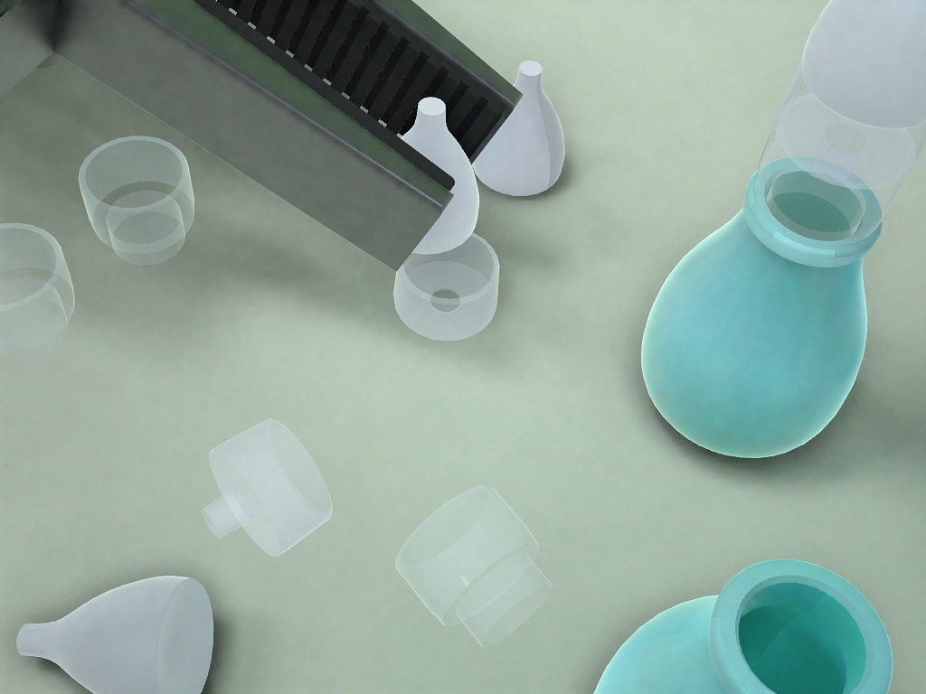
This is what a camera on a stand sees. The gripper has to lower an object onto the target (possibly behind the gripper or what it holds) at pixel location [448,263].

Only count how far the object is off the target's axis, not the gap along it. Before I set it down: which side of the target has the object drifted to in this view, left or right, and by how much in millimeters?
Left, 5 millimeters
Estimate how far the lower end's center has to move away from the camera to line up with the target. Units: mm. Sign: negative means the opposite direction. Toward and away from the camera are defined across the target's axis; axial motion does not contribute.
-5
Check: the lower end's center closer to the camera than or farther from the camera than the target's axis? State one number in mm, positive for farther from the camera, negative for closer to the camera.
5
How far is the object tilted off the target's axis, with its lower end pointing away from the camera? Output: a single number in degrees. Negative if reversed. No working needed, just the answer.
-1
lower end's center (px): (424, 215)
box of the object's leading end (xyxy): [370, 177, 477, 255]
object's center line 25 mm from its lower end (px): (431, 111)
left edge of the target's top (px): (397, 259)
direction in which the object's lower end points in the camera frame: [-0.08, 0.60, 0.79]
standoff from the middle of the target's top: 7 mm
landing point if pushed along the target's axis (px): (422, 240)
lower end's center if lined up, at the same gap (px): (451, 238)
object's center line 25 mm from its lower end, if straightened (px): (430, 112)
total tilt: 1 degree
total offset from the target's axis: 7 mm
